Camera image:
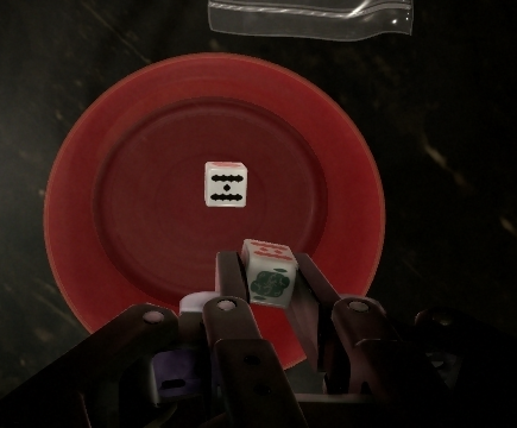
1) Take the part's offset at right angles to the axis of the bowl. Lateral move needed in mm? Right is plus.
-13 mm
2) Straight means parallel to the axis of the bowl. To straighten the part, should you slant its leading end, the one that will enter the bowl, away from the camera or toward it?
away
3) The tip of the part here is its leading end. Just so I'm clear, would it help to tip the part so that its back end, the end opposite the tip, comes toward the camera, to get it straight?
Yes
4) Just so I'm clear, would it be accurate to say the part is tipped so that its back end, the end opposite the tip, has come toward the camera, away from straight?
No
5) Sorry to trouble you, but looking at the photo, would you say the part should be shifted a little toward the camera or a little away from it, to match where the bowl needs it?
toward
